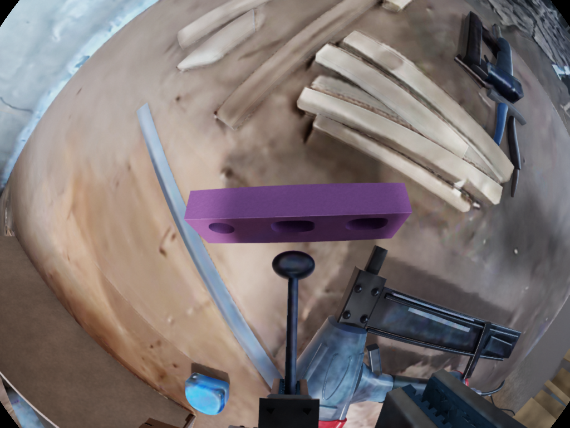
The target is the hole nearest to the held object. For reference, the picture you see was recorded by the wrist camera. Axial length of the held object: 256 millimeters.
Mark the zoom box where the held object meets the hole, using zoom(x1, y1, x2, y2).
zoom(130, 140, 410, 420)
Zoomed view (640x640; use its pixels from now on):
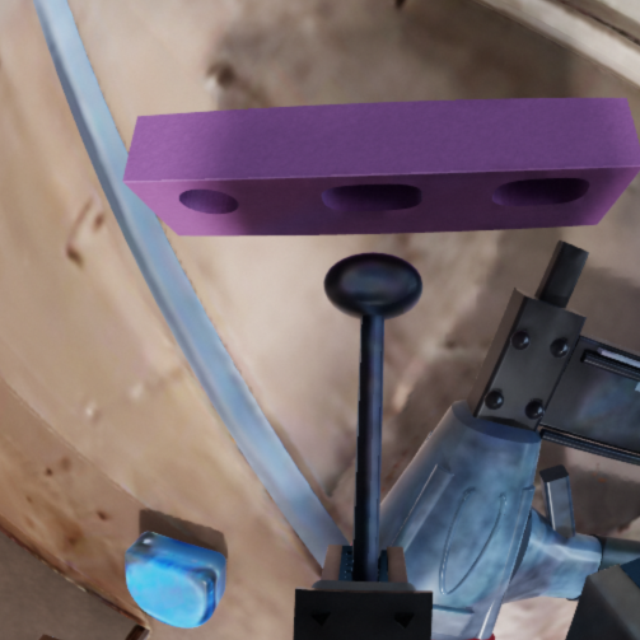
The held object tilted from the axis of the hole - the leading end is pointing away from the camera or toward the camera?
Away
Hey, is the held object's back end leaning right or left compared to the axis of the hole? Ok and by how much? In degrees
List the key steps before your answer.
Leading end at (373, 257)
50 mm back along its center line: (370, 378)
If it were straight, that would be at (373, 379)
The difference has a component of 3.1 px left
At about 2.65 px/mm, that's 3.1 / 2.65 = 1.2 mm
Its back end leans asin(1.2 / 50) = 1° that way, so its leading end points right
Answer: Left, 1°
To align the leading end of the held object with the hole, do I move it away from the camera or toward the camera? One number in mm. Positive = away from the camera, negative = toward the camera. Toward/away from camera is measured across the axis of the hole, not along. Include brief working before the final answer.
Leading end at (373, 257), hole at (372, 198)
Gap along the axis ≈ 20.4 mm
Pushed straight in, it lands at (373, 210)
Its miss has a component of 12.5 px away from the camera
Scale that way ≈ 0.98 px/mm
Offset = 12.5 / 0.98 = 12.8 mm
Answer: -12.8
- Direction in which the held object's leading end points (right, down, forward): [0.04, -0.85, 0.52]
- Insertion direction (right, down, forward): [0.01, -0.89, 0.46]
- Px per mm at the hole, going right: 2.5
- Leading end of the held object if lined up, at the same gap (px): (372, 246)
